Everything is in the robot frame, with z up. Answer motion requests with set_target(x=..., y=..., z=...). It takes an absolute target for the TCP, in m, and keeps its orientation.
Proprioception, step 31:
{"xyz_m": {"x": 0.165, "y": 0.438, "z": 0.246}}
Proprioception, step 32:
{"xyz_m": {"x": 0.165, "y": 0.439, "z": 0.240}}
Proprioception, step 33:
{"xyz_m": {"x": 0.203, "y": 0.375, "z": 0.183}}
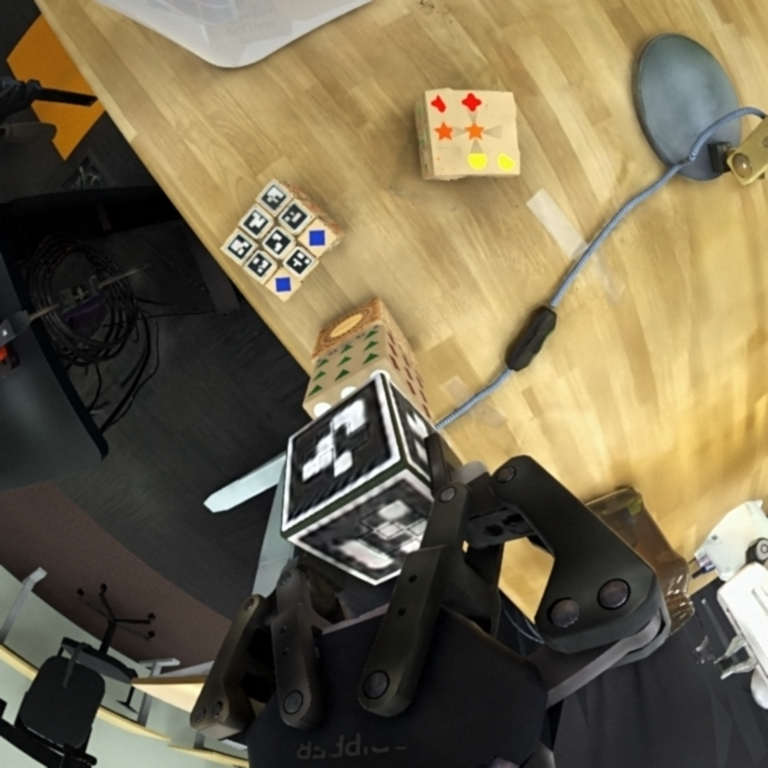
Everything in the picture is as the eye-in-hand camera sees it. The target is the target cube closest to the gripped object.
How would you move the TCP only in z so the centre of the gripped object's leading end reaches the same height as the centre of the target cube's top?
set_target(x=0.203, y=0.375, z=0.147)
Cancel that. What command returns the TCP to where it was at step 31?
set_target(x=0.165, y=0.438, z=0.246)
